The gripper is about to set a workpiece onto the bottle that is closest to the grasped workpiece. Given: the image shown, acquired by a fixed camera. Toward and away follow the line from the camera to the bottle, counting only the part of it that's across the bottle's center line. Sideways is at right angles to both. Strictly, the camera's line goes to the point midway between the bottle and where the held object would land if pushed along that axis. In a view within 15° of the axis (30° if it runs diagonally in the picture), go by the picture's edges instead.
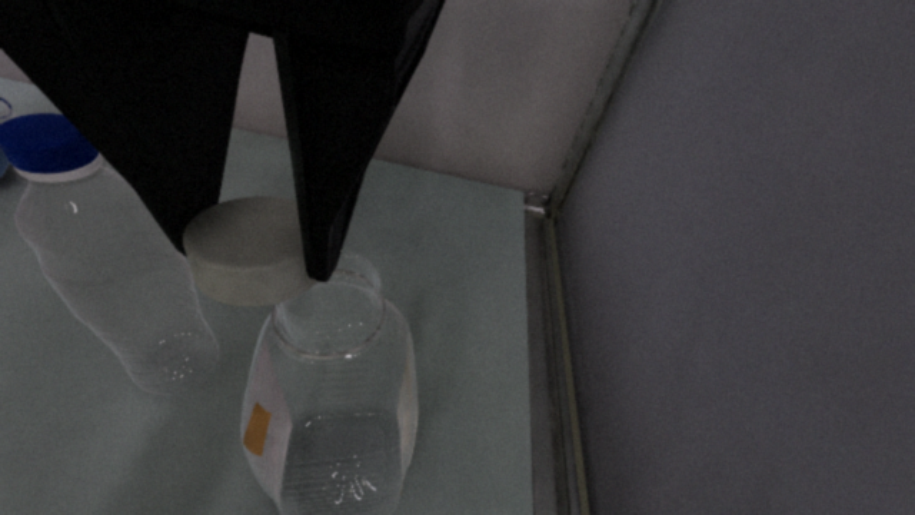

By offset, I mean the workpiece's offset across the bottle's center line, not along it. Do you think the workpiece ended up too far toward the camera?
No
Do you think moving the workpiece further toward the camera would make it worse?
No
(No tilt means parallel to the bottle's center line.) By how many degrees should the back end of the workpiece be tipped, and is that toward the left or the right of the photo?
3°, toward the left.
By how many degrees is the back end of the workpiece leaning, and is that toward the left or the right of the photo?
3°, toward the right.
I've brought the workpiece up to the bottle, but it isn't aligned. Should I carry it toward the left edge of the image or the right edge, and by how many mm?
The right edge, 19.9 mm
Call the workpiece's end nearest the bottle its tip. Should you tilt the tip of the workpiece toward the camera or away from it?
away
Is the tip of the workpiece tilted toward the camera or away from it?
toward
